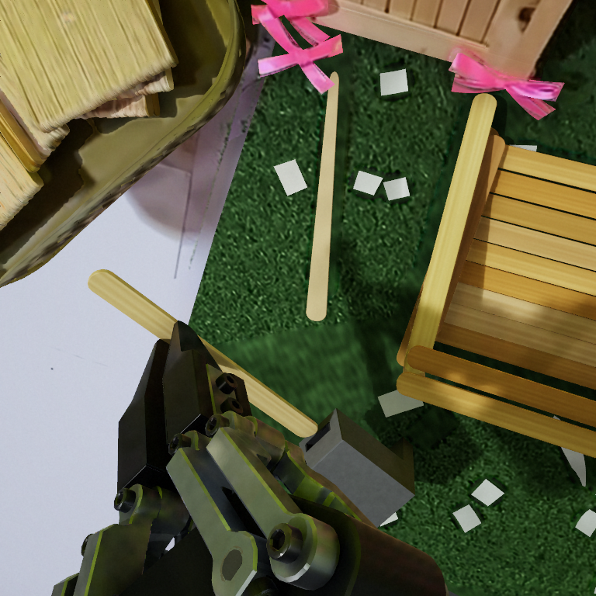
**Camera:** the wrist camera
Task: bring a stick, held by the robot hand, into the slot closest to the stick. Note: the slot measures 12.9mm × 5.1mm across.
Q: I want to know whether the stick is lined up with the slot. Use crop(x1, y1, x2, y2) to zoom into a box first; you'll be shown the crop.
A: crop(230, 390, 330, 490)
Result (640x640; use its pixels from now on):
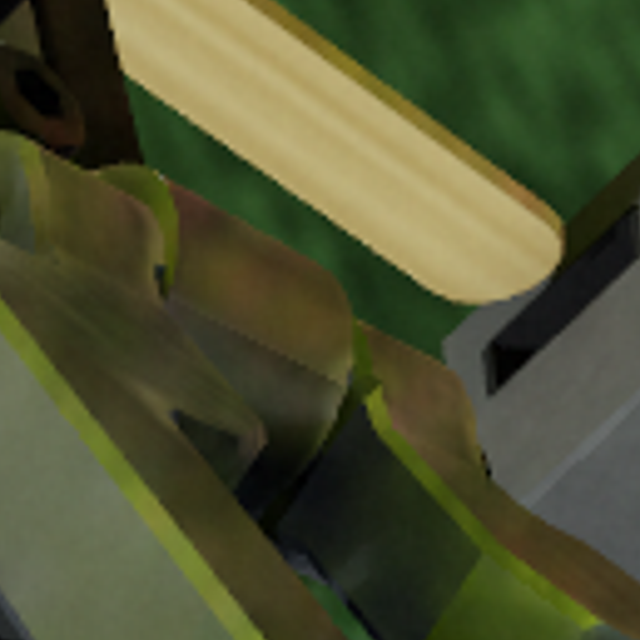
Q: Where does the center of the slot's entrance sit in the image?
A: [562, 300]
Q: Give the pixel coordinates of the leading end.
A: [531, 278]
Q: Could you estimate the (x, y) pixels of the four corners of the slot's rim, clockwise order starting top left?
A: [491, 342], [628, 212], [635, 258], [496, 389]
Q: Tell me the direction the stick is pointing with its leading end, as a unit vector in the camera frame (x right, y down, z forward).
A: [0.63, 0.57, 0.53]
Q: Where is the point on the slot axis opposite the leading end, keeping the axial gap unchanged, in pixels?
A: [533, 278]
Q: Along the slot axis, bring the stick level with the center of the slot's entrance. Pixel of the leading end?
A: [559, 300]
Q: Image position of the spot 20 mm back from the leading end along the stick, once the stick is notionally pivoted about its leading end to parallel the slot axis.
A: [295, 98]
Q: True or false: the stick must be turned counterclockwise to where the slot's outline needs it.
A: True
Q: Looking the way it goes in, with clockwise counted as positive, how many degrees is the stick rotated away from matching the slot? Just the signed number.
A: +12
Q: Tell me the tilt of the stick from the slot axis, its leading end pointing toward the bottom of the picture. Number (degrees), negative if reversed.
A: -1
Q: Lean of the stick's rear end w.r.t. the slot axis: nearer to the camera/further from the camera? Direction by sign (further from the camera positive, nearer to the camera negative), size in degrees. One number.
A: -16
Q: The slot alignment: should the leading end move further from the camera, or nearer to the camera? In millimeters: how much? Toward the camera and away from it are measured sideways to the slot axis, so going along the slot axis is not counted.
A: Nearer, 0.3 mm
